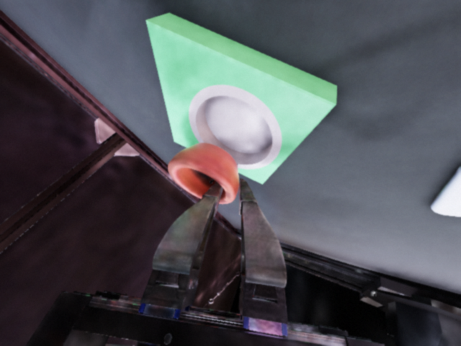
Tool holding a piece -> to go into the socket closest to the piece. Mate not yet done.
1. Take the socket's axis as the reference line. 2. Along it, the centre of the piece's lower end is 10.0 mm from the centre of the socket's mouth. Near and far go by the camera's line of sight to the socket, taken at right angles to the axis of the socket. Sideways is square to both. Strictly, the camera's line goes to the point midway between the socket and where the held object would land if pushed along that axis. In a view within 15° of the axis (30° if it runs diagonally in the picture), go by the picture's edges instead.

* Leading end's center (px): (214, 161)
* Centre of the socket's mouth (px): (231, 137)
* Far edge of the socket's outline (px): (219, 156)
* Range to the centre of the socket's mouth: 13.1 cm
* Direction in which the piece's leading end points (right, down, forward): [0.35, -0.77, 0.53]
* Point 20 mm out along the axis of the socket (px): (221, 152)
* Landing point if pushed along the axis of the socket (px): (218, 155)

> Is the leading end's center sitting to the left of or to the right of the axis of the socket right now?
Left

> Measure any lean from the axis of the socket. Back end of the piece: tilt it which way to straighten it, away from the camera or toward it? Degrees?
Away from the camera, 2°

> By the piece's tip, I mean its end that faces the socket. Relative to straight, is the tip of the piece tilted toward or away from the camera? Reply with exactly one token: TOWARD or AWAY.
AWAY

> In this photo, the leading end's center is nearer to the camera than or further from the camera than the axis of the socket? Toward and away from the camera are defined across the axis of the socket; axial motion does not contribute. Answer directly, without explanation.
Further

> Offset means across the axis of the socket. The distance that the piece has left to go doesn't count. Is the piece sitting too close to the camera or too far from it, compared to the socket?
Too far

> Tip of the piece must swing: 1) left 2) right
2

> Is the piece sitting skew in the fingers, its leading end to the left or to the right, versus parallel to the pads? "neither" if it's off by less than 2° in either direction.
Right
